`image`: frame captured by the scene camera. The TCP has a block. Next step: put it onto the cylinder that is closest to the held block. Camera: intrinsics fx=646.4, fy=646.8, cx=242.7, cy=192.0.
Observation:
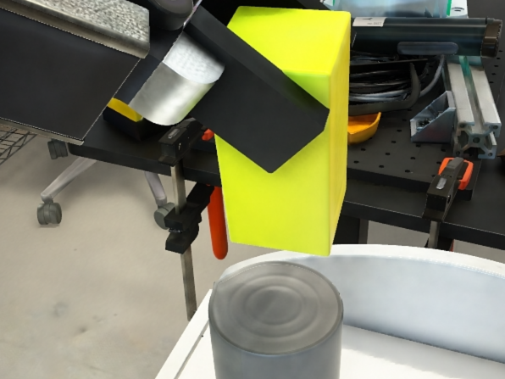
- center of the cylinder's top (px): [273, 303]
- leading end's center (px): [289, 215]
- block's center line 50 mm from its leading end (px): [282, 73]
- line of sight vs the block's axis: 45°
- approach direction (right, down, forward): [0.05, 0.82, 0.57]
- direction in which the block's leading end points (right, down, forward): [0.09, 0.73, 0.68]
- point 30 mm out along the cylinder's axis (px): [271, 230]
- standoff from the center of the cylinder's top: 31.8 mm
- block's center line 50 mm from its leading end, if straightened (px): [288, 59]
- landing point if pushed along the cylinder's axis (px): [290, 292]

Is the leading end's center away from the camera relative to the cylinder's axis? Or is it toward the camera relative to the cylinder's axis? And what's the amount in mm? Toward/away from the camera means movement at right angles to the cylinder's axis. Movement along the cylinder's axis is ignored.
away, 4.9 mm

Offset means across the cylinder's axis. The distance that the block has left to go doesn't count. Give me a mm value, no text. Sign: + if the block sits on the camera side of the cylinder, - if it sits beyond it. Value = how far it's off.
-4.9

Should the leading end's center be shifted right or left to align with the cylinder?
left

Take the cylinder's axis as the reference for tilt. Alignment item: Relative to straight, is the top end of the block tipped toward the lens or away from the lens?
The top end is tipped 8° toward the lens.

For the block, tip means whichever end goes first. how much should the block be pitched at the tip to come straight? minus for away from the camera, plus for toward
+8°

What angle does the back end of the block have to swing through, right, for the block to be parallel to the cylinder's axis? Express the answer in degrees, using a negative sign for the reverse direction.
2

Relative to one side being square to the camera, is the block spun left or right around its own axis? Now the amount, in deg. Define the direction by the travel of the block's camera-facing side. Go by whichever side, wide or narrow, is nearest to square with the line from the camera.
left, 15°
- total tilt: 8°
